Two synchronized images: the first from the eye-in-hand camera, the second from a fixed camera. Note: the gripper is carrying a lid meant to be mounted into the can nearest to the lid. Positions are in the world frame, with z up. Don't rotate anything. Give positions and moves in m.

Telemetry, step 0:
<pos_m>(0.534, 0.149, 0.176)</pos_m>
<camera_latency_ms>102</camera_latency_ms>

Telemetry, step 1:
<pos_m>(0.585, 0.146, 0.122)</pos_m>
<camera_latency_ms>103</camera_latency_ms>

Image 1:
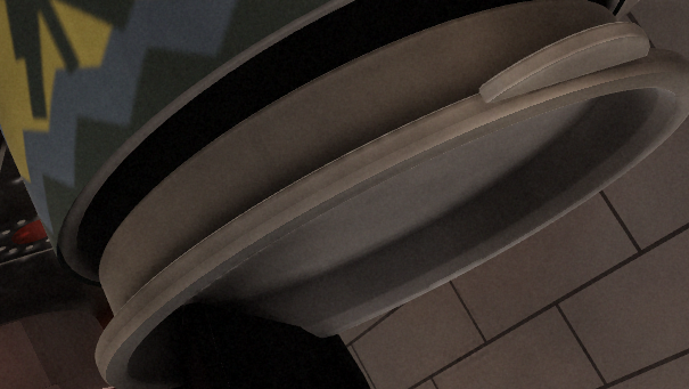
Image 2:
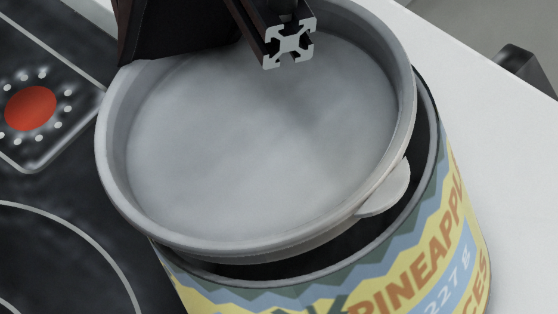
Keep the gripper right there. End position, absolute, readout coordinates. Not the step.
(0.585, 0.146, 0.122)
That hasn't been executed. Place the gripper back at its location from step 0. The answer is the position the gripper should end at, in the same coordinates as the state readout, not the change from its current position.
(0.534, 0.149, 0.176)
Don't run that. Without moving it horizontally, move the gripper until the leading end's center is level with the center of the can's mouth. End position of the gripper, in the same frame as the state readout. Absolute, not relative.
(0.585, 0.146, 0.119)
